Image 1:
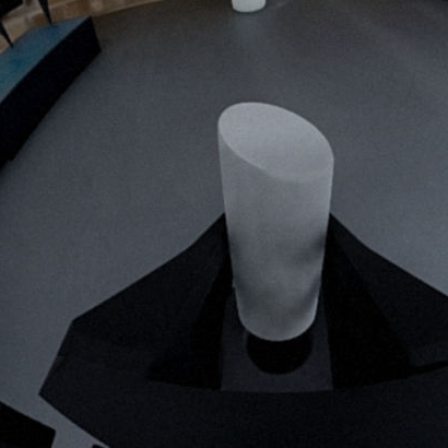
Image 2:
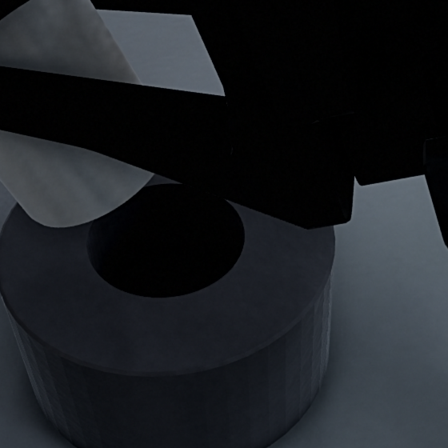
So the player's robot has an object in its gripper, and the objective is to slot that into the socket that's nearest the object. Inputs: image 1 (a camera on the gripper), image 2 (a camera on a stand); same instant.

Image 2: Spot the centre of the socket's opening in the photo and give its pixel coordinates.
[165, 237]

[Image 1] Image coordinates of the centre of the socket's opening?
[278, 340]

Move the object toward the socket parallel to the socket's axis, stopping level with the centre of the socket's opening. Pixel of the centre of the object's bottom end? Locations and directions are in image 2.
[111, 234]

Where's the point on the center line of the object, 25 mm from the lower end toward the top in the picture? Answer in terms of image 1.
[277, 274]

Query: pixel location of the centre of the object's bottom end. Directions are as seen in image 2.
[98, 169]

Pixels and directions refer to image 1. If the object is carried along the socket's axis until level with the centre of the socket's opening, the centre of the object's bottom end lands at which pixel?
[277, 318]

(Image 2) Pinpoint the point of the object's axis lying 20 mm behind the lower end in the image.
[45, 95]

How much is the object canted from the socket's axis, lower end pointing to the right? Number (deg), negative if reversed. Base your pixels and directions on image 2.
22

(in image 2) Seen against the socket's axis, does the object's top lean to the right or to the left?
left

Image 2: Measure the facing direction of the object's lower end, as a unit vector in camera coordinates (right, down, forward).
[0.40, 0.63, 0.67]

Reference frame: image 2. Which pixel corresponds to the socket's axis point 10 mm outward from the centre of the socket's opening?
[161, 204]

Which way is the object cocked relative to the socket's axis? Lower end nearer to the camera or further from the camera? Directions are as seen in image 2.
nearer

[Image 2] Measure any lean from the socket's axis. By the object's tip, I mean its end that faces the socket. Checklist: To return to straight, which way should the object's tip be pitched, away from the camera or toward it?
The tip should be pitched 8° away from the camera.

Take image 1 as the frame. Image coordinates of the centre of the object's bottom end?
[277, 310]

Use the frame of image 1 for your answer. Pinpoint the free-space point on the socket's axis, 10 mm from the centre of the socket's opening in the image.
[278, 338]

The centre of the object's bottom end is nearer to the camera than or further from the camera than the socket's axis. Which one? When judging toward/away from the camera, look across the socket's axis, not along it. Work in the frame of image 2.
further

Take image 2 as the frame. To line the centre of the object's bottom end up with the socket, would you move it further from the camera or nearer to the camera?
nearer

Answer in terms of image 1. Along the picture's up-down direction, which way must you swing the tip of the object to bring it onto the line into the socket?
Upward

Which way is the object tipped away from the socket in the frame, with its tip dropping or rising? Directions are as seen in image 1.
dropping
